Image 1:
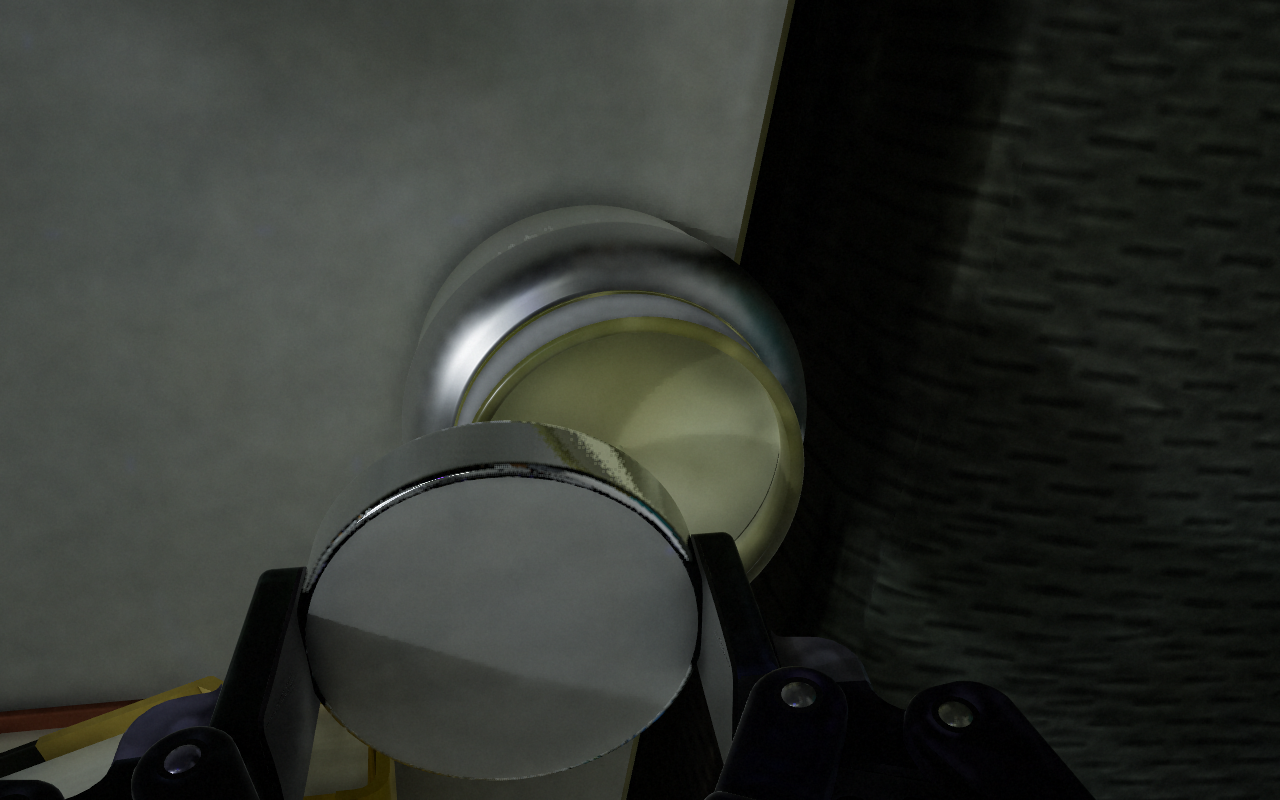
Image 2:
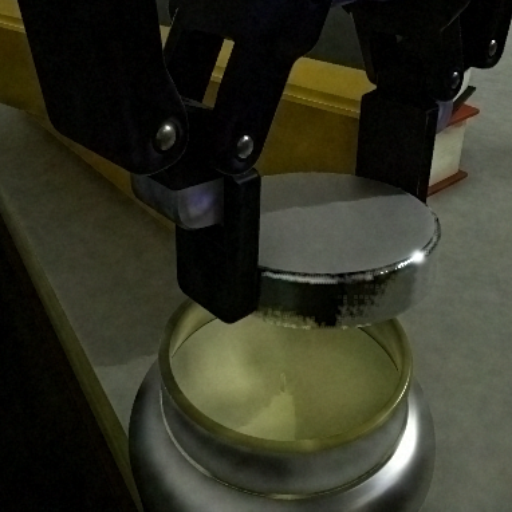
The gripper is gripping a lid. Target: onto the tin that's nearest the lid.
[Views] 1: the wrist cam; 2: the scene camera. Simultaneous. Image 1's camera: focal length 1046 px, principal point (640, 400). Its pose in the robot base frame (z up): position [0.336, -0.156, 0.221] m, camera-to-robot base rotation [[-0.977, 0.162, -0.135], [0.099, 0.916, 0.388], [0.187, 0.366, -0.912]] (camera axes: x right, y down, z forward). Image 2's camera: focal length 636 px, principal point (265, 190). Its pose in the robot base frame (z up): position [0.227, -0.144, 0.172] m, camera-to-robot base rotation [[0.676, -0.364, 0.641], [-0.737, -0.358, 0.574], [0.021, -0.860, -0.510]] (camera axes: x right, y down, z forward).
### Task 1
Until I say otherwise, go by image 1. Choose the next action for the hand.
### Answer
Tilt the lid's back end 5.0° right and 5.9° towards the camera, pivoting on its leading end. Shift the lid 25.3 mm right and 8.2 mm towards the camera. Then push it straight on.
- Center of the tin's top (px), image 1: (636, 488)
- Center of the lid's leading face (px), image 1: (506, 585)
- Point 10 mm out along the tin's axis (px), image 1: (647, 515)
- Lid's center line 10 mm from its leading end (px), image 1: (506, 624)
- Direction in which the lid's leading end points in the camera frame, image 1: [-0.12, -0.48, 0.87]
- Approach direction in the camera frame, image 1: [-0.19, -0.37, 0.91]
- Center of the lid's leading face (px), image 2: (315, 260)
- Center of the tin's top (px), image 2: (285, 341)
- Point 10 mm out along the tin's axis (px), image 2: (287, 309)
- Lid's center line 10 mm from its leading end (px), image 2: (316, 227)
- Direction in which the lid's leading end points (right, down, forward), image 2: [0.01, 0.92, 0.39]
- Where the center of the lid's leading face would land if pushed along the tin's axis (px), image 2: (314, 276)
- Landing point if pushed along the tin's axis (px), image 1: (503, 567)
